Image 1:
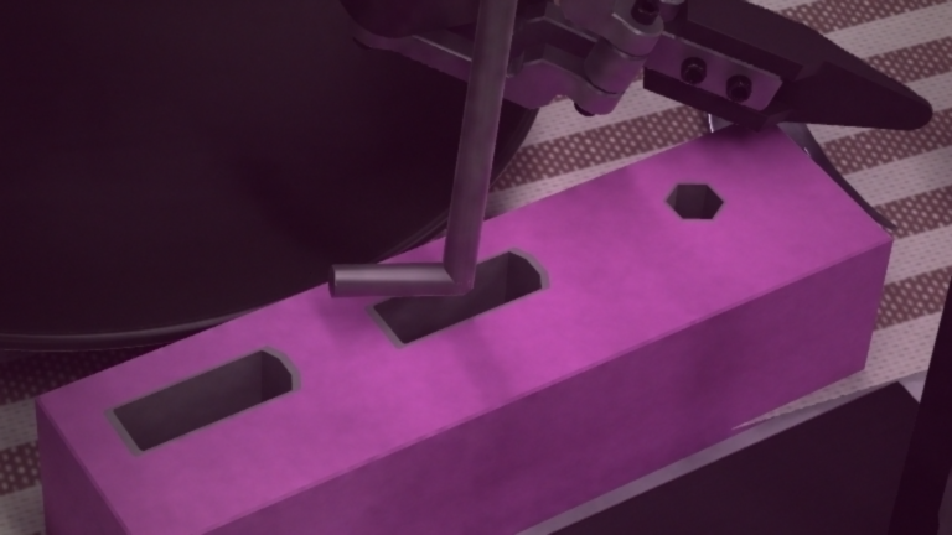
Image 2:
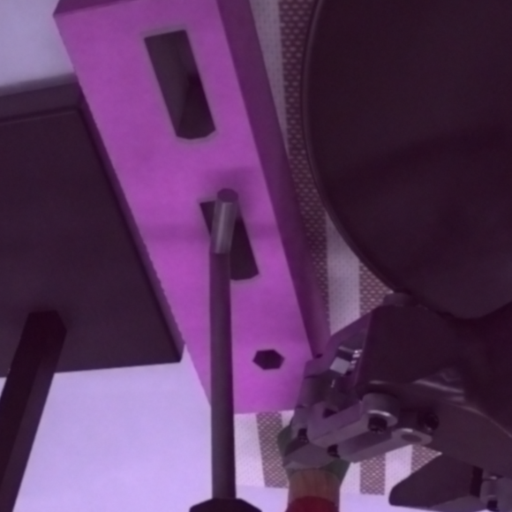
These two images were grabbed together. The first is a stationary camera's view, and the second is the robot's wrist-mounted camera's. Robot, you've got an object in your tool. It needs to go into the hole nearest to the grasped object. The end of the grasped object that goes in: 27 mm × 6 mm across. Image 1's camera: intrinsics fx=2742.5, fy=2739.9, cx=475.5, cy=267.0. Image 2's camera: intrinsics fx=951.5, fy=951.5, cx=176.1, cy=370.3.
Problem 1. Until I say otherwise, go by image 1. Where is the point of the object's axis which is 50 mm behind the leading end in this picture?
(431, 65)
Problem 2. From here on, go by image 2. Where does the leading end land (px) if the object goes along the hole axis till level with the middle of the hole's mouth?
(224, 208)
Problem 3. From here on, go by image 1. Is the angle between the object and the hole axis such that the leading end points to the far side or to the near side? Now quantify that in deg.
Near side, 9°
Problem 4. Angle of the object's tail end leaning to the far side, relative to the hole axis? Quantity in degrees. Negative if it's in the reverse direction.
9
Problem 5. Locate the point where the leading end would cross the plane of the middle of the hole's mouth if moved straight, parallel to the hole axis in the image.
(399, 314)
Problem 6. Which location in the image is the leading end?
(400, 292)
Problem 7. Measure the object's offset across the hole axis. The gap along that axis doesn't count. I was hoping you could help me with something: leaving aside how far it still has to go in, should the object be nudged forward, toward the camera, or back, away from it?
back
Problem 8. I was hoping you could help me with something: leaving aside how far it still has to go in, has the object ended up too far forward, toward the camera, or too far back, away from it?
forward
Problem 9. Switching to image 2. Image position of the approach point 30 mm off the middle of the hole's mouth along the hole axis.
(219, 309)
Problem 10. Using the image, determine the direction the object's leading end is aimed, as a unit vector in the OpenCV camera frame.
[0.01, -0.82, 0.57]
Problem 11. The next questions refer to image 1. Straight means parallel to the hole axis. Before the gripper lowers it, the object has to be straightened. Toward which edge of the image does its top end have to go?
Left
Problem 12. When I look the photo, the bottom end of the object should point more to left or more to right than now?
right
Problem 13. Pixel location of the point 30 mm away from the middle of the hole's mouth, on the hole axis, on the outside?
(470, 179)
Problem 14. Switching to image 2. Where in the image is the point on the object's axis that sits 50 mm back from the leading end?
(225, 358)
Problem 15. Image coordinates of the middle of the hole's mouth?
(230, 241)
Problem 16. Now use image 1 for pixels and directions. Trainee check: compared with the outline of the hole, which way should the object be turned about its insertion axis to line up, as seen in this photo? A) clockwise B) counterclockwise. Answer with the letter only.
B
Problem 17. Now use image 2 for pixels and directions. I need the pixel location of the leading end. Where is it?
(222, 220)
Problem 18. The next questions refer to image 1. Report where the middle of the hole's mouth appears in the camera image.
(461, 295)
